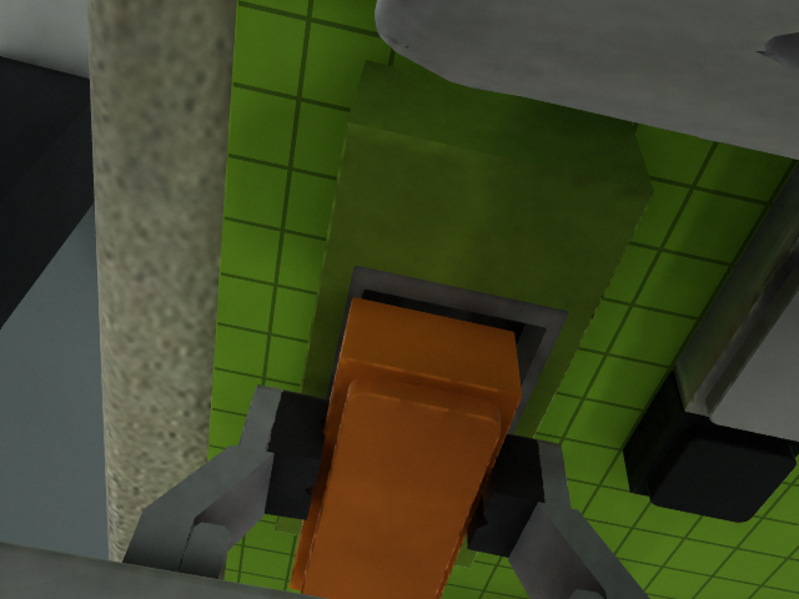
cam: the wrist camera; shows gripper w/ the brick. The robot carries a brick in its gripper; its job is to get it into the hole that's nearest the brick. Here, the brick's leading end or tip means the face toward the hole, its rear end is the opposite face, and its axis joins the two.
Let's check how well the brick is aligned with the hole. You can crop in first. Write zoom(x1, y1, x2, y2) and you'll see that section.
zoom(180, 180, 590, 590)
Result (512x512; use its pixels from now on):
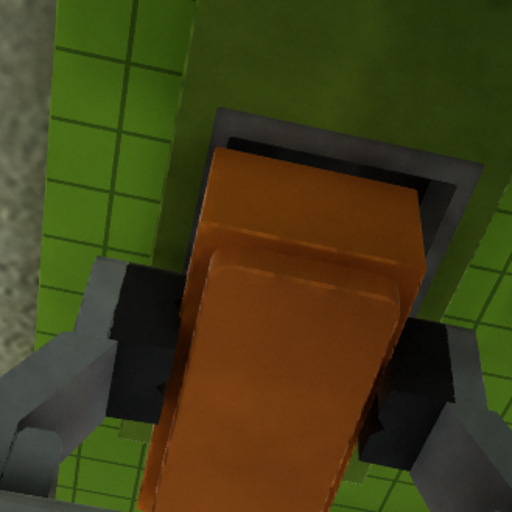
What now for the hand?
Swing the brick's rear end 6.3° to the far side, pivoting on its leading end. Move the brick 3.8 mm right and 2.3 mm to the far side. Then slide it straight in.
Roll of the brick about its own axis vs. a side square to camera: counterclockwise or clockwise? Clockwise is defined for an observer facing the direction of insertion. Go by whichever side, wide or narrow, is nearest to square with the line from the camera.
clockwise
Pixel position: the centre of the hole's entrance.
(296, 304)
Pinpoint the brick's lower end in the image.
(272, 317)
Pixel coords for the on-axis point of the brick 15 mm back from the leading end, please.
(267, 383)
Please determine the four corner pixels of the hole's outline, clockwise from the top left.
(229, 135), (458, 184), (347, 433), (169, 398)
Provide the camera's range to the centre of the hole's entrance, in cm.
17.1 cm
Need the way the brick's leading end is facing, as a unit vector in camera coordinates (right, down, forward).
[0.06, -0.54, 0.84]
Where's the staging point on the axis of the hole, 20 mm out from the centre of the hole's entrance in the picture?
(288, 398)
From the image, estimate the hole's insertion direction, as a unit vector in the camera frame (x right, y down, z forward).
[0.08, -0.63, 0.77]
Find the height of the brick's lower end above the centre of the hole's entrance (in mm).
5.6 mm
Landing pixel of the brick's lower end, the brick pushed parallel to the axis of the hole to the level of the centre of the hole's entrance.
(275, 293)
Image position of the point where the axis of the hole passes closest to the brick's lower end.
(294, 328)
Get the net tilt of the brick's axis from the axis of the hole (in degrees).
6.4°
